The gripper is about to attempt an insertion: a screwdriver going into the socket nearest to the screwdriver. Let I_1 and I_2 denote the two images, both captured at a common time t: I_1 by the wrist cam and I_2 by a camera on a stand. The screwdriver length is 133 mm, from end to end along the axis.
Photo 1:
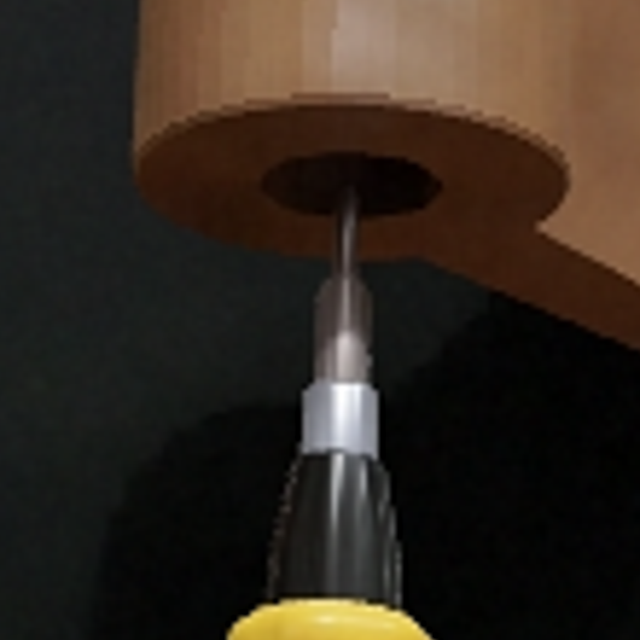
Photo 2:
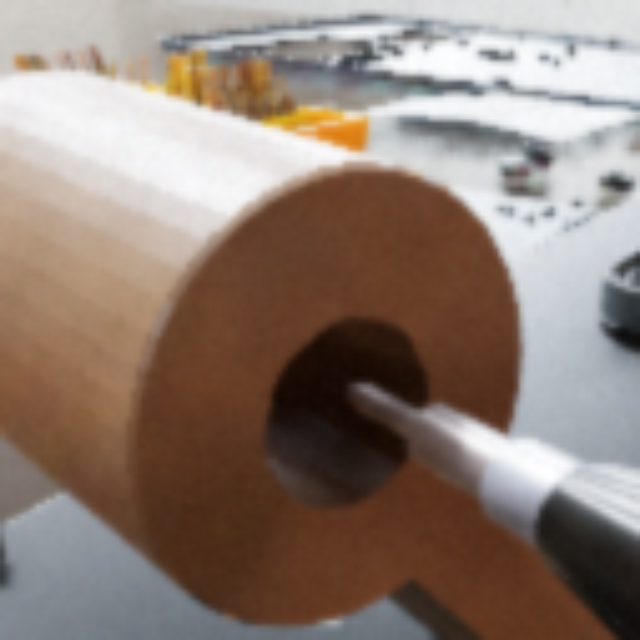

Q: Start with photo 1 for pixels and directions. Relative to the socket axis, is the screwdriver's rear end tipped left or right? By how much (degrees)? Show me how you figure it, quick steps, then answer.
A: Leading end at (348, 178)
30 mm back along its center line: (334, 570)
If it were straight, that would be at (337, 568)
The difference has a component of 3.4 px left
At about 14.0 px/mm, that's 3.4 / 14.0 = 0.2 mm
Its rear end leans asin(0.2 / 30) = 0° that way
=> 0°
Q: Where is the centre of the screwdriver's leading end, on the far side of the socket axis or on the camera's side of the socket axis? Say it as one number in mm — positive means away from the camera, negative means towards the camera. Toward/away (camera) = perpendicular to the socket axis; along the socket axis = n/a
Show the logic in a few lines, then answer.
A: Photo 1: leading end at (348, 178), socket at (350, 186)
Photo 2: leading end at (348, 388), socket at (349, 416)
Let g be the gap along the axis, d the offset away from photo 1's camera, and s the offset to the right in photo 1
s ≈ -0.2 mm
In photo 1 it looks -0.6 mm out along the axis: 0.93 g + 0.36 d = -0.6
In photo 2 it looks -1.6 mm across the axis (down is positive): 0.79 d - 0.61 s = -1.6
Solving: g = 0.2 mm, d = -2.2 mm
=> -2.2
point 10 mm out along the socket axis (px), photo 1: (346, 312)
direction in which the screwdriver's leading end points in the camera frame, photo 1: [0.06, -0.95, 0.31]
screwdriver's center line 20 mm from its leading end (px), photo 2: (551, 501)
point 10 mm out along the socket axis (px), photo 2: (441, 466)
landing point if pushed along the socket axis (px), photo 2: (346, 387)
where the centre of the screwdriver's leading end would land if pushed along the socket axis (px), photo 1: (348, 176)
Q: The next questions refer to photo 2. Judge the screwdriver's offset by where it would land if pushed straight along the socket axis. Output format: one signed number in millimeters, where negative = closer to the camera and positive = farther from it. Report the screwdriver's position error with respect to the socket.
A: -1.4
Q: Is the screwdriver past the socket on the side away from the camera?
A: No
